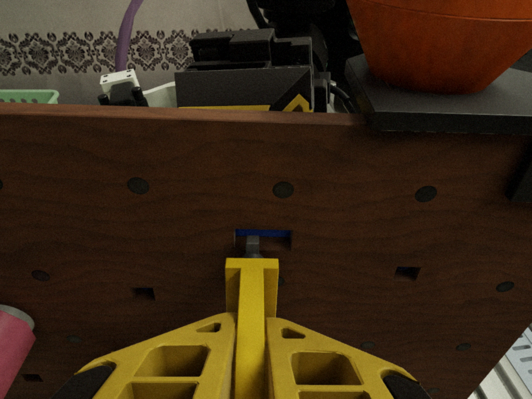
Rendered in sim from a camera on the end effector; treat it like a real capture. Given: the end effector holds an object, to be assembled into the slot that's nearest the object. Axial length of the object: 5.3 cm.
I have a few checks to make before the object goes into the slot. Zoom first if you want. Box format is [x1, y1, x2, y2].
[150, 129, 420, 399]
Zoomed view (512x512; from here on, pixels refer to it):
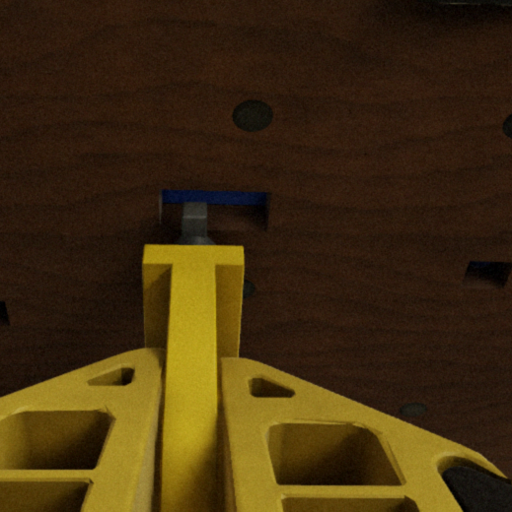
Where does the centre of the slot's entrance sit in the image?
[214, 210]
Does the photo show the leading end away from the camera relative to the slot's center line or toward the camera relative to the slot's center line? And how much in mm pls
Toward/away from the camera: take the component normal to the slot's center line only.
away, 5.3 mm
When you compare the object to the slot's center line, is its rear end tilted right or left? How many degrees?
right, 1 degree
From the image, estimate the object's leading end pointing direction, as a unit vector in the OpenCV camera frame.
[-0.02, -0.54, 0.84]
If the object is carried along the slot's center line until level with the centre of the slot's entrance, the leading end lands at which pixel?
[194, 232]
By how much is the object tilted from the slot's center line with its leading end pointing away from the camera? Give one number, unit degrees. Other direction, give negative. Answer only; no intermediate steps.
7
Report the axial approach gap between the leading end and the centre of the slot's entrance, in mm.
1.5 mm
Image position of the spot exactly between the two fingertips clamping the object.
[191, 393]
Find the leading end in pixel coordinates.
[194, 238]
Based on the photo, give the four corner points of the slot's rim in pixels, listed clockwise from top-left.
[159, 189], [270, 192], [266, 230], [160, 227]
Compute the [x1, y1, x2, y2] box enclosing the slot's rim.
[159, 189, 270, 230]
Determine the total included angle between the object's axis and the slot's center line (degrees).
7 degrees
